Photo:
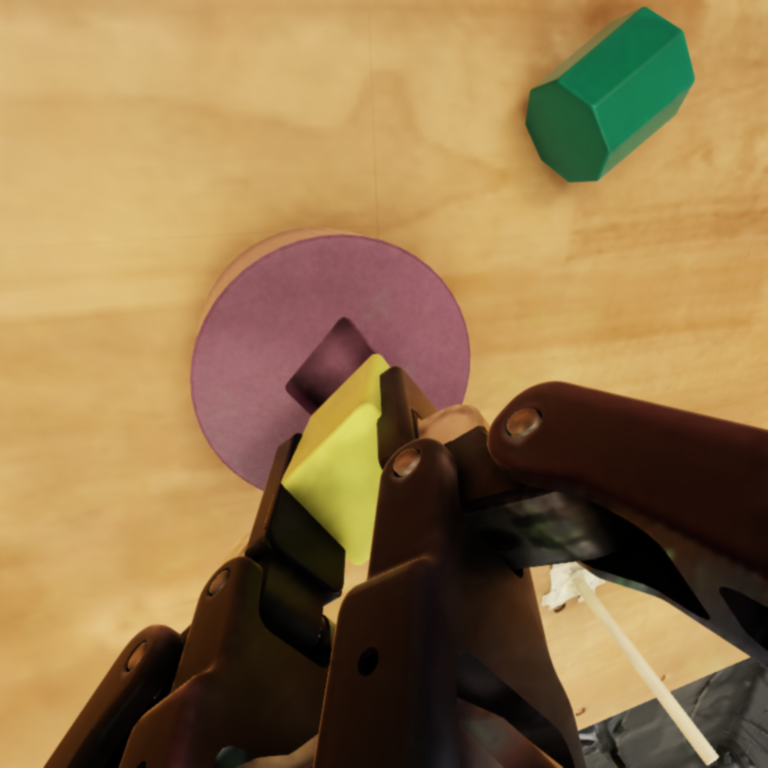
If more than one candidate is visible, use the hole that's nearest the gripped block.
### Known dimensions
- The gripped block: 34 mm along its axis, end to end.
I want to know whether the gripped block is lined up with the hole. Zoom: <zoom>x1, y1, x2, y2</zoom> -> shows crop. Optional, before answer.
<zoom>250, 210, 550, 510</zoom>
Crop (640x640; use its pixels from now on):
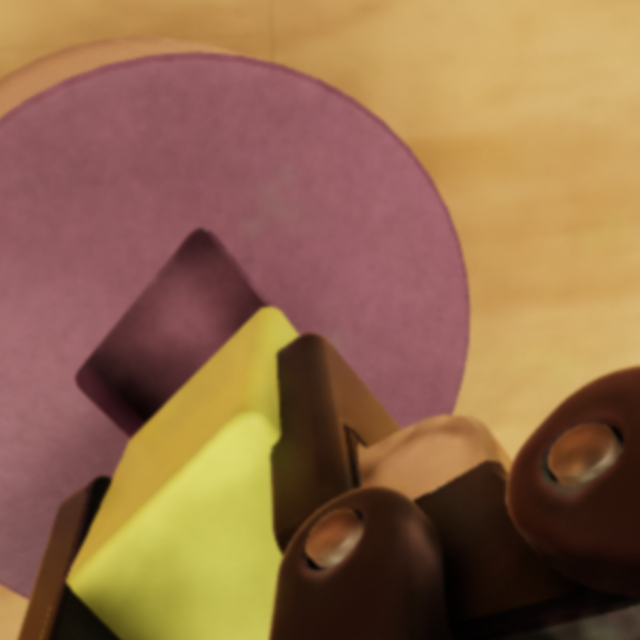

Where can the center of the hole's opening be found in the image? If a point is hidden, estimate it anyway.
(200, 370)

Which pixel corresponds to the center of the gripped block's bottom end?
(261, 453)

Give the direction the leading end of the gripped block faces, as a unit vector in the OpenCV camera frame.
[0.06, -0.35, 0.93]

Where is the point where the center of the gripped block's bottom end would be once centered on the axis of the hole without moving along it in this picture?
(239, 431)

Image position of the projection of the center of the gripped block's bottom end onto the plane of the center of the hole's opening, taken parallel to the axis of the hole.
(219, 389)

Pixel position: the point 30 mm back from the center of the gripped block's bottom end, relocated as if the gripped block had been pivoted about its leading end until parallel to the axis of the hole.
(342, 575)

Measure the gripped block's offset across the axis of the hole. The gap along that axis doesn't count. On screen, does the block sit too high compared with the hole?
No

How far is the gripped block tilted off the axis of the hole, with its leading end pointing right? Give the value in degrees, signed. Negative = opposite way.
21.1

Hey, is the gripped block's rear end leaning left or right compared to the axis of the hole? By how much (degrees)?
Left, 21.1 degrees
